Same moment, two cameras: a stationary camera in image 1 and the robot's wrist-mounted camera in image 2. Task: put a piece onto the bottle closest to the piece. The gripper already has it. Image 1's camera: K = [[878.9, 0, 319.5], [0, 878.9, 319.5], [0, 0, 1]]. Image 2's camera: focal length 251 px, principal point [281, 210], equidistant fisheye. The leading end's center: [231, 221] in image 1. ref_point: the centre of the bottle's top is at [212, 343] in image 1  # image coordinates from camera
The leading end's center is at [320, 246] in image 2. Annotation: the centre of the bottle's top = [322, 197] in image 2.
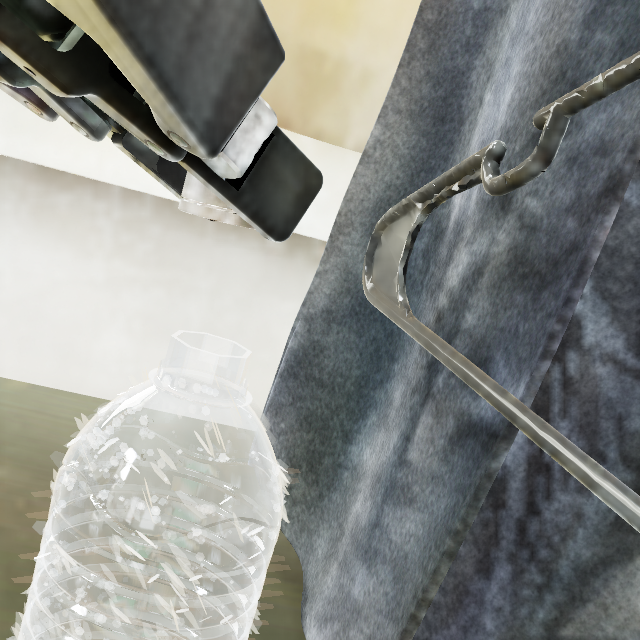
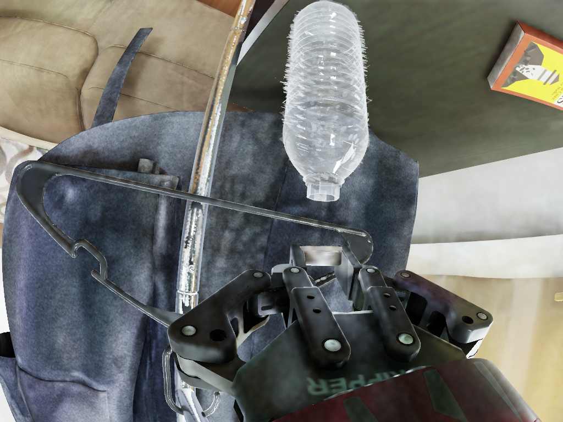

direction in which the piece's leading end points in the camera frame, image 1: [-0.23, 0.96, 0.14]
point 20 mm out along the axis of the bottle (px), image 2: [320, 226]
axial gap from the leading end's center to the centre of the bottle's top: 0.0343 m
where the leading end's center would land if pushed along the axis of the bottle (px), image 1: [199, 342]
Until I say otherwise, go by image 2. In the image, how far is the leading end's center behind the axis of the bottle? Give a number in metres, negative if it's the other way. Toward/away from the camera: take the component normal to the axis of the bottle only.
-0.0044
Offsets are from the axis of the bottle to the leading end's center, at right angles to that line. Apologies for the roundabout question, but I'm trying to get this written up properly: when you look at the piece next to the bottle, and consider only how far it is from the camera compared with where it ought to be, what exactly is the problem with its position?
It's too close to the camera
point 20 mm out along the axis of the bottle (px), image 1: [230, 274]
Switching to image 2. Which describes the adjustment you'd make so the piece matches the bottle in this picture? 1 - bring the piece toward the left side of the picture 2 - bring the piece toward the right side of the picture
1
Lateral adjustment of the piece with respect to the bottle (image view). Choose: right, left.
Left
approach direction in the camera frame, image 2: [0.09, -0.98, 0.18]
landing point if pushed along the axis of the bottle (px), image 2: [323, 196]
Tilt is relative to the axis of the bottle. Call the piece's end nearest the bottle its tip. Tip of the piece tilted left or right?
Left
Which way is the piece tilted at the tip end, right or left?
Left
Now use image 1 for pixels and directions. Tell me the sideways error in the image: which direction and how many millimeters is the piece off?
Left, 3.6 mm
